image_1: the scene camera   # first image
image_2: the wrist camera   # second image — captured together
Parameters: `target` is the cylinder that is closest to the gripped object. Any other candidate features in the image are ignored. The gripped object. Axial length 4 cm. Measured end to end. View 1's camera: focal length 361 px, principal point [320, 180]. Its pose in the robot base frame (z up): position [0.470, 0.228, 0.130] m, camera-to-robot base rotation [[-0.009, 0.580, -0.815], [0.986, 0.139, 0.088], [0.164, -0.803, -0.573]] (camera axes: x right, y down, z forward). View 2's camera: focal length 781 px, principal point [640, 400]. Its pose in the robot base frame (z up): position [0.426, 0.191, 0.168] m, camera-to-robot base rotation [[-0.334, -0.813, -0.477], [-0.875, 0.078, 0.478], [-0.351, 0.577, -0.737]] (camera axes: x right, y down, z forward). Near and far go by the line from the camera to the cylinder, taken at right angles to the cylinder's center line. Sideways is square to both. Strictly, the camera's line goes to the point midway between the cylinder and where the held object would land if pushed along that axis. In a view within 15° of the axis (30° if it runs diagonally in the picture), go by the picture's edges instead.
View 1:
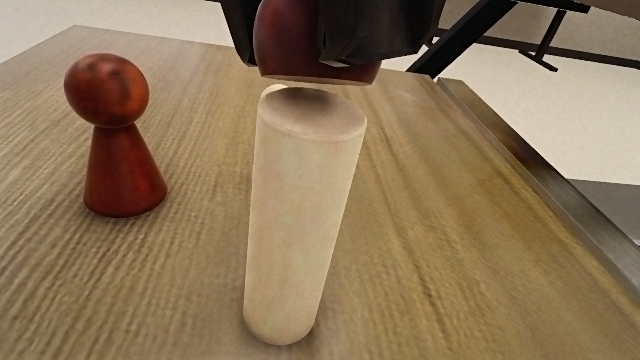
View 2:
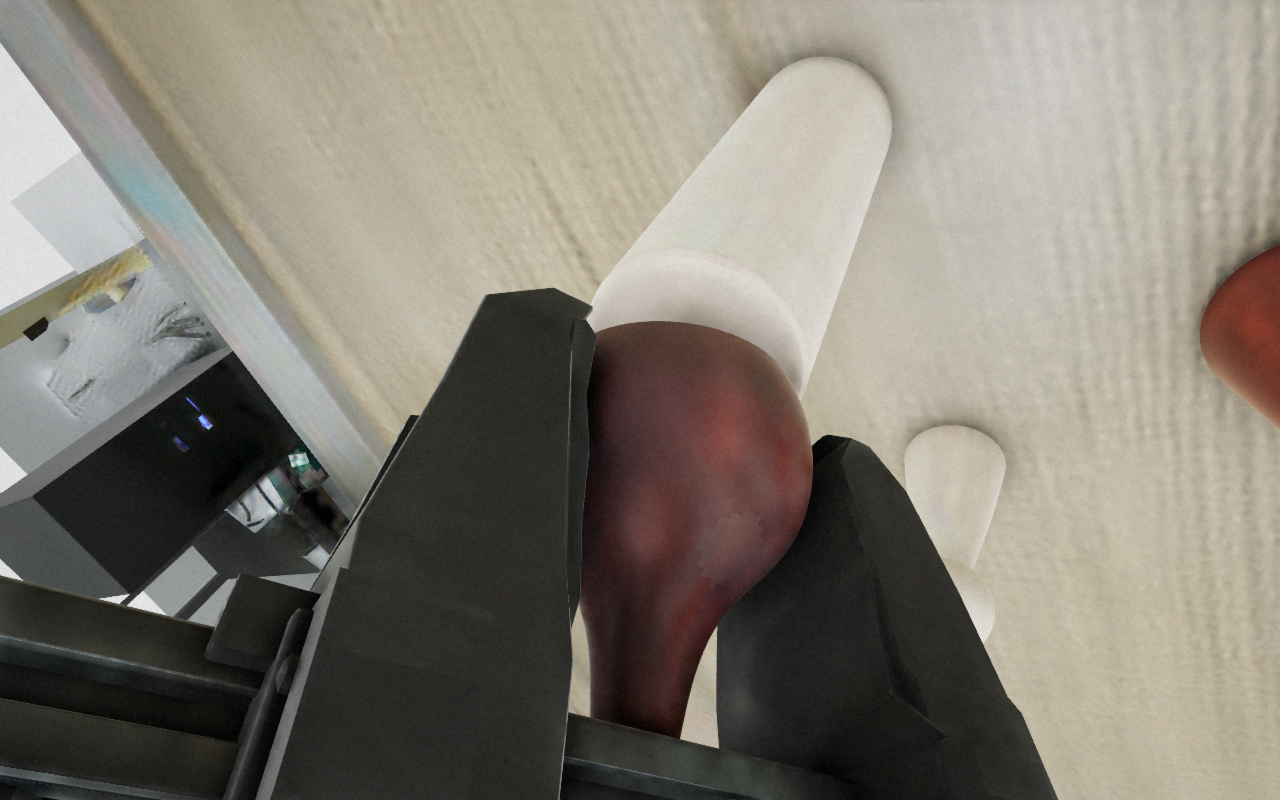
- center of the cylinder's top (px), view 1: [313, 107]
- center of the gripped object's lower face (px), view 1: [316, 80]
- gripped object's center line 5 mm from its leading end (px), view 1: [318, 60]
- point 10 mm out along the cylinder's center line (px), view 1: [320, 70]
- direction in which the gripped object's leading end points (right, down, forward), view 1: [-0.07, 0.97, 0.21]
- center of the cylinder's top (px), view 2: [689, 361]
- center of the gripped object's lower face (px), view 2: [673, 393]
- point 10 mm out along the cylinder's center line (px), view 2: [663, 408]
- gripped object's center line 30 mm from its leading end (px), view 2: [644, 649]
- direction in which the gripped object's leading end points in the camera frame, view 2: [0.12, -0.84, 0.53]
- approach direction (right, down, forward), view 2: [0.35, -0.58, 0.74]
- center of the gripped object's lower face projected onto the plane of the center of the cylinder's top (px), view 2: [692, 360]
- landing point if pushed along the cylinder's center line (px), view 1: [312, 107]
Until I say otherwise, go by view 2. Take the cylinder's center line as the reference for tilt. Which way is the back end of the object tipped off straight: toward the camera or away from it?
The back end is tipped away from the camera.
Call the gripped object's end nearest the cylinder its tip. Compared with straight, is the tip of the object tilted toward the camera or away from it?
The tip is tilted 14° toward the camera.
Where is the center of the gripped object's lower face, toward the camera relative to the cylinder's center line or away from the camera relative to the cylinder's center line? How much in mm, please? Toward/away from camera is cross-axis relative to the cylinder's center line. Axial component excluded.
toward, 0.3 mm
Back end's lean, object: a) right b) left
a
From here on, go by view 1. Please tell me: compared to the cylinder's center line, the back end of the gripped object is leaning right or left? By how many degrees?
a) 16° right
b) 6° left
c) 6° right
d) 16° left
b
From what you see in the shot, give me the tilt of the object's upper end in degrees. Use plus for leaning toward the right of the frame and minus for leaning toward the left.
-6°
